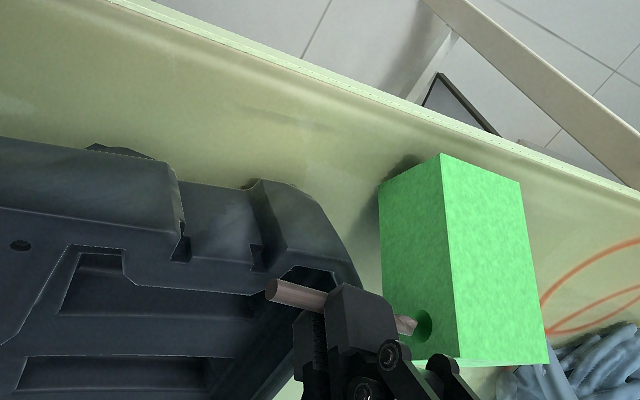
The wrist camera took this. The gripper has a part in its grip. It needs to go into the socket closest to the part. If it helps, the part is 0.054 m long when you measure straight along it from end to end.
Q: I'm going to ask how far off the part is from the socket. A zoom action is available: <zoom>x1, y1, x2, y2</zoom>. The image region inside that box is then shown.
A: <zoom>370, 290, 470, 390</zoom>
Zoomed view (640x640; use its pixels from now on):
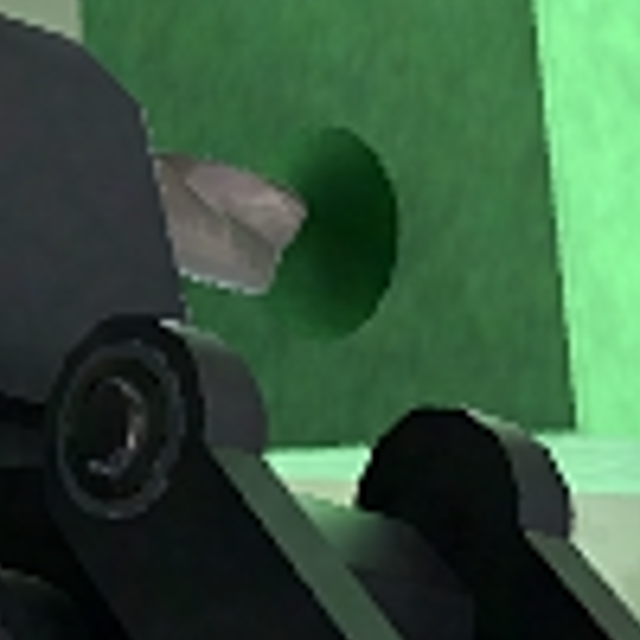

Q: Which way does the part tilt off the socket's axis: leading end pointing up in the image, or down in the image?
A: Down

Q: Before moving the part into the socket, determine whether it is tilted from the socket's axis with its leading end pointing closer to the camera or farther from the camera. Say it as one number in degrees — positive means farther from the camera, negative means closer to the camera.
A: 4

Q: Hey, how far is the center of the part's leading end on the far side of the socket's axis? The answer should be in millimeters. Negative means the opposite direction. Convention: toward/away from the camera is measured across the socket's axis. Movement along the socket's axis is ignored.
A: -2.8

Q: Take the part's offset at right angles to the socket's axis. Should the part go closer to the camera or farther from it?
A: Farther

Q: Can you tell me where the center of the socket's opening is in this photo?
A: (321, 232)

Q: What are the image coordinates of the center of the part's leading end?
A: (286, 239)

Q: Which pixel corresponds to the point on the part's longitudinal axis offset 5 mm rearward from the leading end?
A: (216, 220)

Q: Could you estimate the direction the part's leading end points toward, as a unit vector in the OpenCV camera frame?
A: [0.77, 0.33, 0.55]

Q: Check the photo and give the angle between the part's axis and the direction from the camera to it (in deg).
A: 42°

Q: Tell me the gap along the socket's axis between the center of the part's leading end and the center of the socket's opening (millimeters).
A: 5.1 mm

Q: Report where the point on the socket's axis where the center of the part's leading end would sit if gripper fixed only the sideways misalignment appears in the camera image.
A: (246, 224)

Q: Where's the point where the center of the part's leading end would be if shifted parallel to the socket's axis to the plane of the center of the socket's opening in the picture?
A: (361, 247)
